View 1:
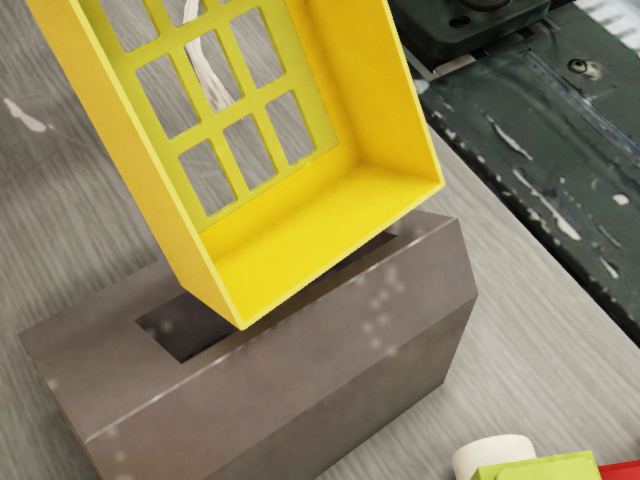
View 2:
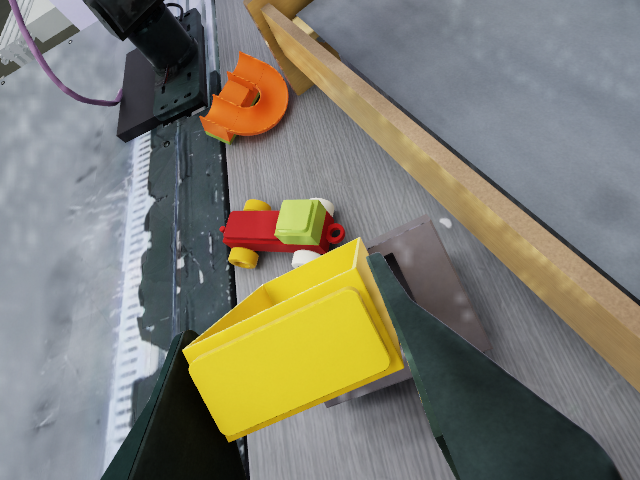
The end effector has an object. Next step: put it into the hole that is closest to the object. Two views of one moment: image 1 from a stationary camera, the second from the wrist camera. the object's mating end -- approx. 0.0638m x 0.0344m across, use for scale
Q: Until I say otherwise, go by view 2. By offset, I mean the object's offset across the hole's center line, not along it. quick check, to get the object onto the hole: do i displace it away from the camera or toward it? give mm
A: away from the camera, 7 mm
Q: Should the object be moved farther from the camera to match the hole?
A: Yes
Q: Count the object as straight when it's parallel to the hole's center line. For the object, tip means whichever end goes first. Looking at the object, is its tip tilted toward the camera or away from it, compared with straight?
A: away
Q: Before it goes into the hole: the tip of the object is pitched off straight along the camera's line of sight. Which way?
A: Away from the lens
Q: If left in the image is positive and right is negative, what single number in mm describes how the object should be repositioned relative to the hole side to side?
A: -20 mm
